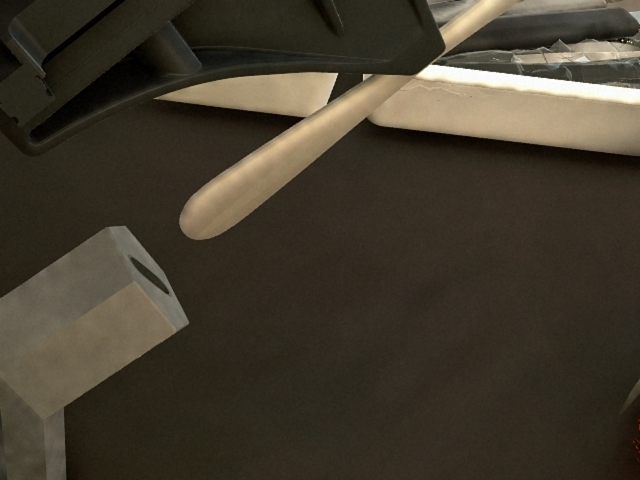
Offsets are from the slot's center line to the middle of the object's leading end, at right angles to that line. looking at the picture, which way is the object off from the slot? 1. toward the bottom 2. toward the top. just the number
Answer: 2

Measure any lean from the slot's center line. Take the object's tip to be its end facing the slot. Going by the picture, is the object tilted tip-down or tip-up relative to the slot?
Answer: tip-down

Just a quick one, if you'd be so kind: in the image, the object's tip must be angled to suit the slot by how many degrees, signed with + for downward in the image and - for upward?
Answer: -3°

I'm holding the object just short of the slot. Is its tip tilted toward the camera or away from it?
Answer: Toward the camera.

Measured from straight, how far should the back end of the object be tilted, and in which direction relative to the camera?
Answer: 8°, toward the camera
